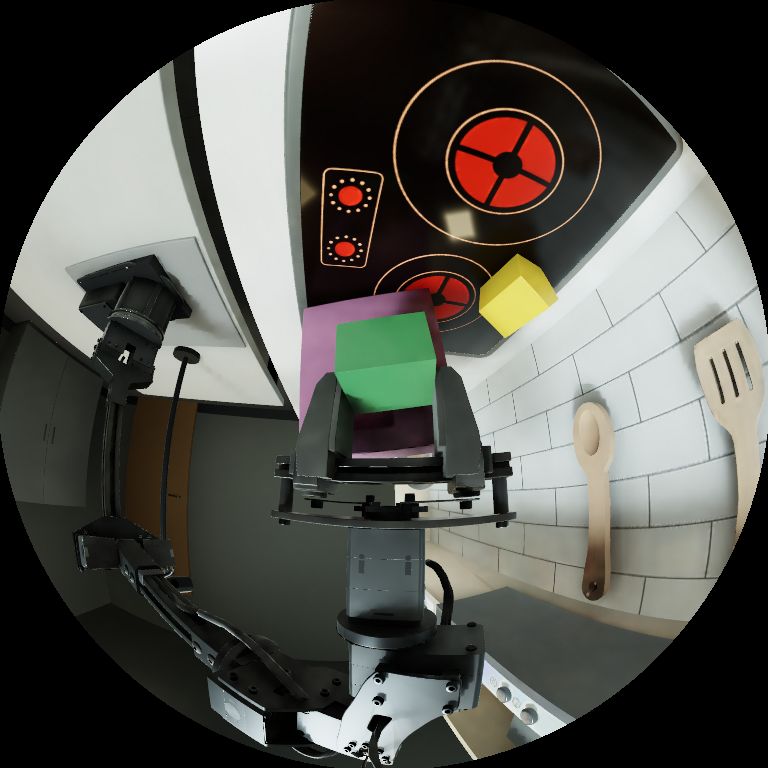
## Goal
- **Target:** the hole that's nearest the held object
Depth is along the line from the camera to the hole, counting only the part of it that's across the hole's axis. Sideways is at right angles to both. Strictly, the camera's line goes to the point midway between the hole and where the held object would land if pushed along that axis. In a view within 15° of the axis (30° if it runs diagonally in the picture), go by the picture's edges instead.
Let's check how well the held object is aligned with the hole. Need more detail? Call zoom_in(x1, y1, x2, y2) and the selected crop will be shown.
zoom_in(260, 280, 500, 520)
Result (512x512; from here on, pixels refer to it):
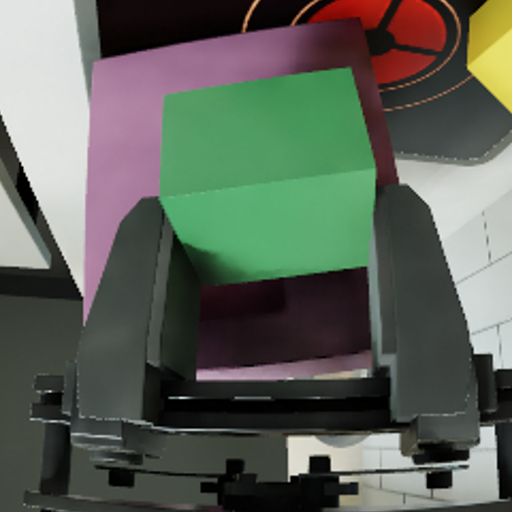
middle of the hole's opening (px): (201, 265)
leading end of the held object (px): (281, 228)
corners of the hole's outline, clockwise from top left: (125, 223), (274, 202), (287, 311), (127, 328)
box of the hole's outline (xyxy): [125, 202, 287, 328]
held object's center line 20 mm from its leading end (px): (271, 179)
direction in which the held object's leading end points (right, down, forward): [0.13, 0.52, 0.84]
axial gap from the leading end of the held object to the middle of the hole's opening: 15.5 mm
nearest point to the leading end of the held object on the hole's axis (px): (186, 246)
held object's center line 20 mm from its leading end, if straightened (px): (272, 194)
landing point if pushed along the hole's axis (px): (286, 248)

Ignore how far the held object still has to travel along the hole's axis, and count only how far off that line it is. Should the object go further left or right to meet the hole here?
left

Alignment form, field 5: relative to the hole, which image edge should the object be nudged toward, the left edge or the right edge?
Left edge

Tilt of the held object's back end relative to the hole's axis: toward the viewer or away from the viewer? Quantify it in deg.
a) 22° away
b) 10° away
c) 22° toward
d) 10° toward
b

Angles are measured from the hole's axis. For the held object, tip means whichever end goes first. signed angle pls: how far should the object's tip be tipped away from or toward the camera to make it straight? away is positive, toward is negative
+10°

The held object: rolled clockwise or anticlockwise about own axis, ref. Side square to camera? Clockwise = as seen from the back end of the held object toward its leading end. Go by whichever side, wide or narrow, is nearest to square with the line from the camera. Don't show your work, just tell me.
clockwise

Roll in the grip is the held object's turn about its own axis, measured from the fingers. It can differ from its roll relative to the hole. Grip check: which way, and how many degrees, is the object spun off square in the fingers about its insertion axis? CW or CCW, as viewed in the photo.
CCW 6°
